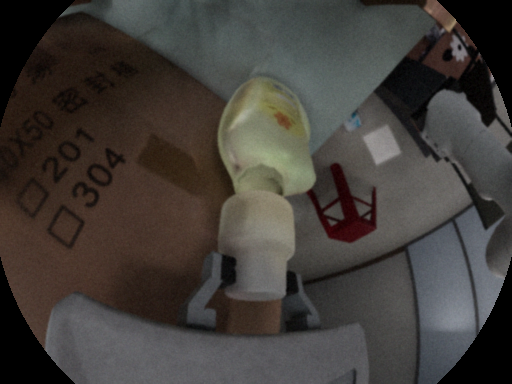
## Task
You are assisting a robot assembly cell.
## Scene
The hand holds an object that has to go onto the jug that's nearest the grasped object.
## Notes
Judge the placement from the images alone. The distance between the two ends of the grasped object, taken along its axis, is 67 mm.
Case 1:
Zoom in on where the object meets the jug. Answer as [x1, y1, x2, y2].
[150, 120, 370, 340]
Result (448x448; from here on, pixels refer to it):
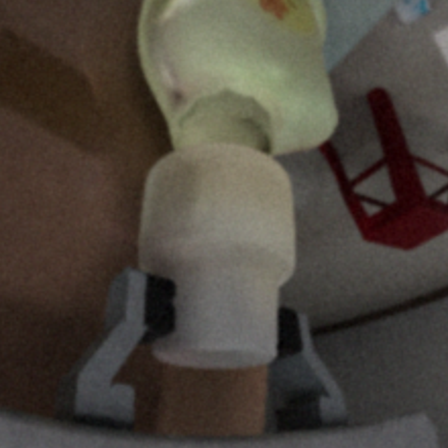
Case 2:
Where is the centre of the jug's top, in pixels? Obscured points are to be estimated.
x=222, y=147
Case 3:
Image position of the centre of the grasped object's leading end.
x=218, y=190
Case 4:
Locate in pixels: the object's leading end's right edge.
x=288, y=193
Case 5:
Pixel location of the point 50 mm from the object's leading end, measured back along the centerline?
x=215, y=310
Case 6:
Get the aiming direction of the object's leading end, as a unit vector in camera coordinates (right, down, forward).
[0.02, -0.73, 0.68]
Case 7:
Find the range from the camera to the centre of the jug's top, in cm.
18.6 cm
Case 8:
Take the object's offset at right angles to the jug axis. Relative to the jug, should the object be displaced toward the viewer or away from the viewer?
Away from the viewer
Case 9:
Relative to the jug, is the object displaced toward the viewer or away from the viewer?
Toward the viewer
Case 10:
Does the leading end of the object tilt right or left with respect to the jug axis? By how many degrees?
left, 4°
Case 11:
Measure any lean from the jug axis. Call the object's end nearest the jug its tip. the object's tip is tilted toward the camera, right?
no
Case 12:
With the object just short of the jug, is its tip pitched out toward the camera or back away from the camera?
Back away from the camera
